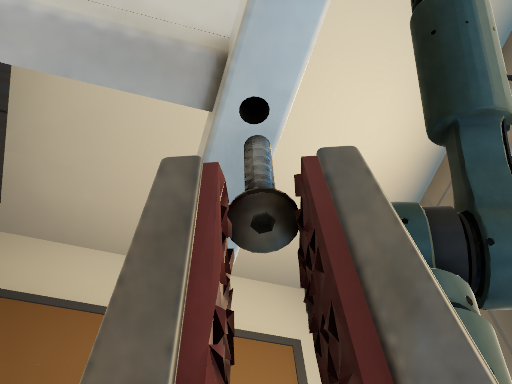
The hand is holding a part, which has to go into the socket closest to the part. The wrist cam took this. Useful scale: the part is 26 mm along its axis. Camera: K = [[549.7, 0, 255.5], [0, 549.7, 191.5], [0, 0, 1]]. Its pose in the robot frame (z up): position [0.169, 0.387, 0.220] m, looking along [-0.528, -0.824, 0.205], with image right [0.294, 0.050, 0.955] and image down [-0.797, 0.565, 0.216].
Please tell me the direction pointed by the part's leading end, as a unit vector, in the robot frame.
[-0.09, -0.99, 0.05]
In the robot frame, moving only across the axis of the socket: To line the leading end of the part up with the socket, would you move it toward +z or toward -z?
+z
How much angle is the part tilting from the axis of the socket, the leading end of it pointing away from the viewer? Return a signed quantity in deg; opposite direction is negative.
6
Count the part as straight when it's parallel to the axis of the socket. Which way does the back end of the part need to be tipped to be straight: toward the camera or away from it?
The back end needs to be tipped away from the camera.
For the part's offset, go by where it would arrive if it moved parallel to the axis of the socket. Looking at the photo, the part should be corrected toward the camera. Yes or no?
No
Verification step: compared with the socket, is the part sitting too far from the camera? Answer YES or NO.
NO
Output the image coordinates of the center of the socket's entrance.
(254, 110)
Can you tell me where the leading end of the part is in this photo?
(257, 146)
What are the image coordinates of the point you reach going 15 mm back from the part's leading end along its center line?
(260, 185)
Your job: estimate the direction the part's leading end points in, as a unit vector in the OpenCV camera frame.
[-0.03, -0.48, 0.88]
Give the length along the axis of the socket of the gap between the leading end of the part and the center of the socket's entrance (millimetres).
19.7
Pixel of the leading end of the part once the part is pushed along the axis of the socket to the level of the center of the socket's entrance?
(252, 98)
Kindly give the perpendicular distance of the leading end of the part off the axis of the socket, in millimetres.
2.7
